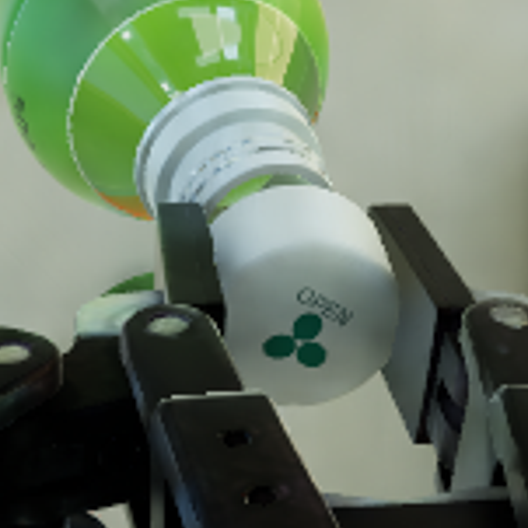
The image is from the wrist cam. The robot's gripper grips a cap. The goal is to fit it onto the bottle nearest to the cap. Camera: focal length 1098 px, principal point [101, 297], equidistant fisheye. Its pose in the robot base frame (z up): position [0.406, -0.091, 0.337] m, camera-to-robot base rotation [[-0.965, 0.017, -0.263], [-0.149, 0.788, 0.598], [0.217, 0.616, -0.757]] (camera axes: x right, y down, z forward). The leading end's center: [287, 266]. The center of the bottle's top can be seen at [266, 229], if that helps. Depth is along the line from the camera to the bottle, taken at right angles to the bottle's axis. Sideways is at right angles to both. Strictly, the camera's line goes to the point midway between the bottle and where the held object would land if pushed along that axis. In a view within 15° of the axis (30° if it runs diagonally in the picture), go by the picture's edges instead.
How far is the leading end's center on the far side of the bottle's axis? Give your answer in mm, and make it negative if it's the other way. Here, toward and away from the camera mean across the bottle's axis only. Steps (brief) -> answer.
Leading end at [287, 266], bottle at [266, 229]
Gap along the axis ≈ 6.0 mm
Pushed straight on, it lands at [274, 244]
Its miss has a component of 16.5 px farther from the camera
Scale that way ≈ 4.71 px/mm
Offset = 16.5 / 4.71 = 3.5 mm
So: 3.5
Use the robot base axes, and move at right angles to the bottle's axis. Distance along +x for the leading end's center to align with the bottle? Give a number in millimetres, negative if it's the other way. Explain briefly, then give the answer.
Move right ≈ 0.0 mm, along [-0.79, -0.61, 0.00]
Move farther from the camera ≈ -3.5 mm, along [-0.61, 0.79, 0.00]
x: 0.0 × -0.79 + -3.5 × -0.61 = 2.1 mm
So: 2.1
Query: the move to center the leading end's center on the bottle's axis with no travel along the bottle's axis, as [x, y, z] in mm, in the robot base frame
[2.1, -2.8, 0.0]
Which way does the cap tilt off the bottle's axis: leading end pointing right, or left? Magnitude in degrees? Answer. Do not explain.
8° right
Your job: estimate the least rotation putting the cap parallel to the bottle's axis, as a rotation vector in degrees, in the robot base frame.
[-4, -13, 0]
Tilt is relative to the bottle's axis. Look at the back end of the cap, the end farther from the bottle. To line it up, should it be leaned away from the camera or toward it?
Away
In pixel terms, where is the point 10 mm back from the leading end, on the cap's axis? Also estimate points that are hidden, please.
[297, 302]
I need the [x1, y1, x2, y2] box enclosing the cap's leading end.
[191, 181, 381, 344]
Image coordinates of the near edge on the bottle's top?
[235, 175]
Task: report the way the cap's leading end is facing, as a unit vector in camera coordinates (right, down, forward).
[0.00, -0.55, 0.83]
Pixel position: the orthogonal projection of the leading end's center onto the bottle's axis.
[279, 252]
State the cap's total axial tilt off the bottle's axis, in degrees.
14
